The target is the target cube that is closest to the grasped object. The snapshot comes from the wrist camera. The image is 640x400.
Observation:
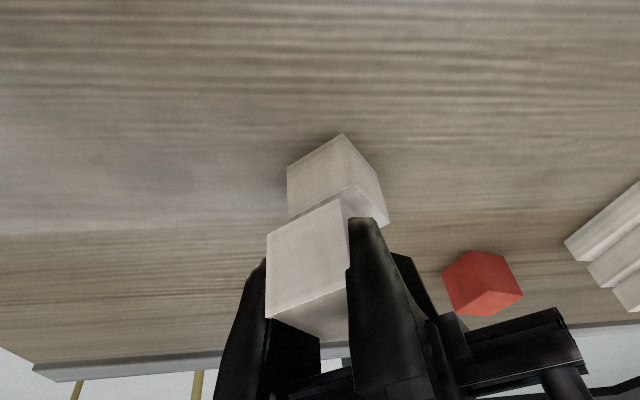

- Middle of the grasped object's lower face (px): (326, 236)
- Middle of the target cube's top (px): (340, 221)
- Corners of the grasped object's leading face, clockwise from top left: (266, 234), (339, 196), (382, 238), (316, 267)
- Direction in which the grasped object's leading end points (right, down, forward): [-0.08, -0.75, 0.66]
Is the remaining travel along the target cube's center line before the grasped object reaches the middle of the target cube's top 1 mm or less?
No
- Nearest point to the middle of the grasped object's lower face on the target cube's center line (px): (344, 245)
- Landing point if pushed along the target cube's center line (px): (323, 211)
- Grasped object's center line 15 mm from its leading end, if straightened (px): (330, 275)
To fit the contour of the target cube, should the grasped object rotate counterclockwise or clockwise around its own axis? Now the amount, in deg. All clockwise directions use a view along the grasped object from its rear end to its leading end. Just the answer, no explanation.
1° counterclockwise
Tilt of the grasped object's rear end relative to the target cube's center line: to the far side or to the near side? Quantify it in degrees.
1° to the far side
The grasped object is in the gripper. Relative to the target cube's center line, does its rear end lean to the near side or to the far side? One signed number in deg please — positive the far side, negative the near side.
1
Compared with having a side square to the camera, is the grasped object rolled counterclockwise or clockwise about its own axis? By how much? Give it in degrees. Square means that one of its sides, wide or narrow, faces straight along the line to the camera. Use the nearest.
30° counterclockwise
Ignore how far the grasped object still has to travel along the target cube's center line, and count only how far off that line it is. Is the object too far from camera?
No
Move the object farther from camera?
Yes
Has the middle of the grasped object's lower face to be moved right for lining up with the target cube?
Yes
